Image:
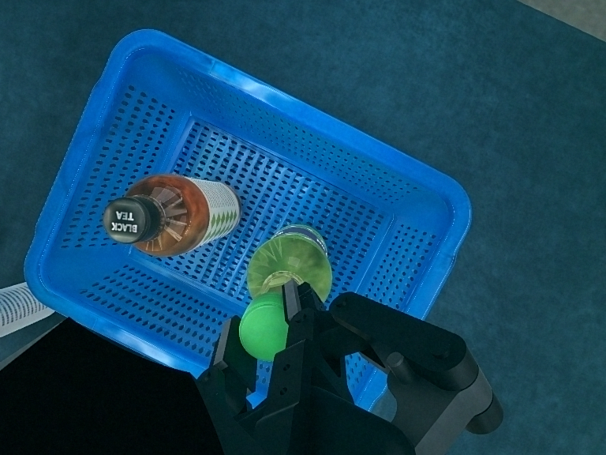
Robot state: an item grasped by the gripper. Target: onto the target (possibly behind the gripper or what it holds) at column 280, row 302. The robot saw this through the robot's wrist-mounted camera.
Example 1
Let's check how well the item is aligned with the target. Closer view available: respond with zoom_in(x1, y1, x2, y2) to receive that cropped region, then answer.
zoom_in(220, 270, 320, 370)
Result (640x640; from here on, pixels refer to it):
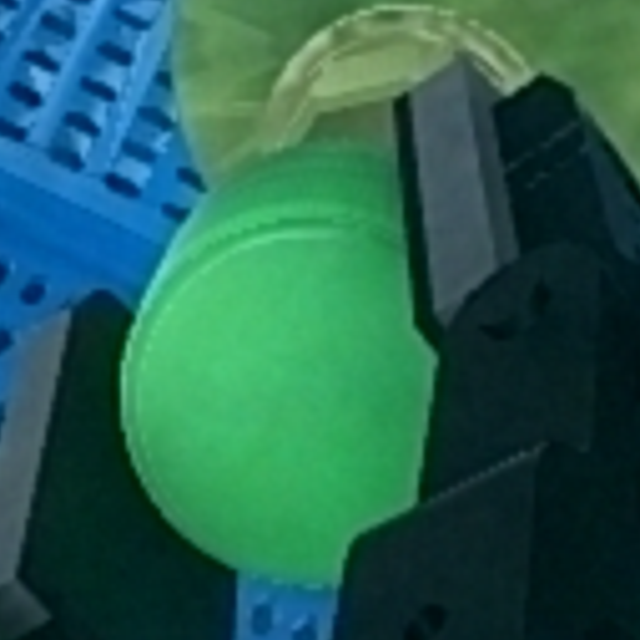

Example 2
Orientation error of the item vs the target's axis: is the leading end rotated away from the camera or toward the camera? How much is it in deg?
Away, 1°

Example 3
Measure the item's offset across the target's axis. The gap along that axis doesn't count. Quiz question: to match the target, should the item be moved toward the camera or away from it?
Toward it

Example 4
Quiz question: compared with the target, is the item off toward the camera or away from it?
Away from it

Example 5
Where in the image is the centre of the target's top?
[386, 210]

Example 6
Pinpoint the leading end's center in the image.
[340, 320]

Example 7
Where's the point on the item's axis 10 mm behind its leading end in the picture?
[324, 364]

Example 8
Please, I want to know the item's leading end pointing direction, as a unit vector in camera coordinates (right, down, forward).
[0.04, -0.07, 1.00]

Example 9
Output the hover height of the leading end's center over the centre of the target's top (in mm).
22 mm

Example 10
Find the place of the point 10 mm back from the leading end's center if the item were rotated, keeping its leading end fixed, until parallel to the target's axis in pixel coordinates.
[324, 366]

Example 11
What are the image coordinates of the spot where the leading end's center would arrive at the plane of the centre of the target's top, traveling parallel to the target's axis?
[370, 234]
